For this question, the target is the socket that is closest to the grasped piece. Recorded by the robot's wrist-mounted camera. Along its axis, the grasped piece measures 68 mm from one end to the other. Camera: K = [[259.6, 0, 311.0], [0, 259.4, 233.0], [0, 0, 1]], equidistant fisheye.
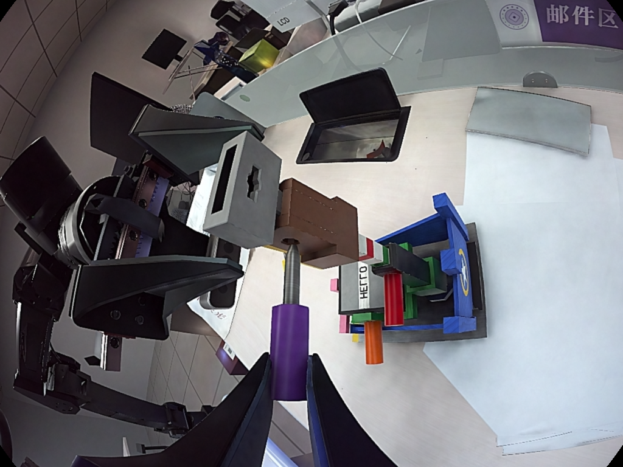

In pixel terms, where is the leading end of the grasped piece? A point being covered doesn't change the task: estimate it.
(293, 245)
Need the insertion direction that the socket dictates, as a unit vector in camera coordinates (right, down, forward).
[0.03, -0.92, 0.38]
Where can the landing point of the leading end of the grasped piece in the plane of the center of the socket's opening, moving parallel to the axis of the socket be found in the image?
(293, 240)
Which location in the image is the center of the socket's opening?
(290, 241)
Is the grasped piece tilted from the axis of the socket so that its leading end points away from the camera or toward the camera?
away
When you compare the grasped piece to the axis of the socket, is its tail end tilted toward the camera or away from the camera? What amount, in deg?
9° toward
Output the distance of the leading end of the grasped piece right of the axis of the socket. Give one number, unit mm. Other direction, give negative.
1.6
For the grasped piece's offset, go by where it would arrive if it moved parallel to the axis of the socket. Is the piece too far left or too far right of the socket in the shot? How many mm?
Right, 1.6 mm
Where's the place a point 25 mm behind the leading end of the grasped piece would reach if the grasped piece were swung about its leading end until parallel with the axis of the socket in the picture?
(290, 299)
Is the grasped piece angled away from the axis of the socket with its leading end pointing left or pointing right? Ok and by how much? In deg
1° left
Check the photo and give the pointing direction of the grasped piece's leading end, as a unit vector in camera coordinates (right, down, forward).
[0.00, -0.85, 0.52]
